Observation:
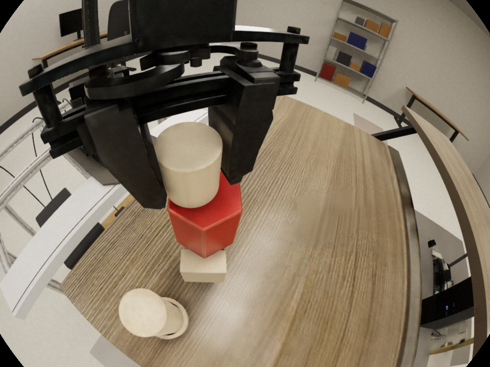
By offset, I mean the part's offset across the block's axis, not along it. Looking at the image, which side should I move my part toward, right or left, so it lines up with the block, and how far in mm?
Right, 6.7 mm

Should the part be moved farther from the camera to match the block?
No

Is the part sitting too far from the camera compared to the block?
Yes

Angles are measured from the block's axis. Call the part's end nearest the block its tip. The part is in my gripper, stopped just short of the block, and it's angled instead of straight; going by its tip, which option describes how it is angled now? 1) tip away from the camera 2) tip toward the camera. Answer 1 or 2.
1

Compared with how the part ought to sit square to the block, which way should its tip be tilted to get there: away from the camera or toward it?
Toward it

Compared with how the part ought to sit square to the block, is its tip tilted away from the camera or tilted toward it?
Away from the camera
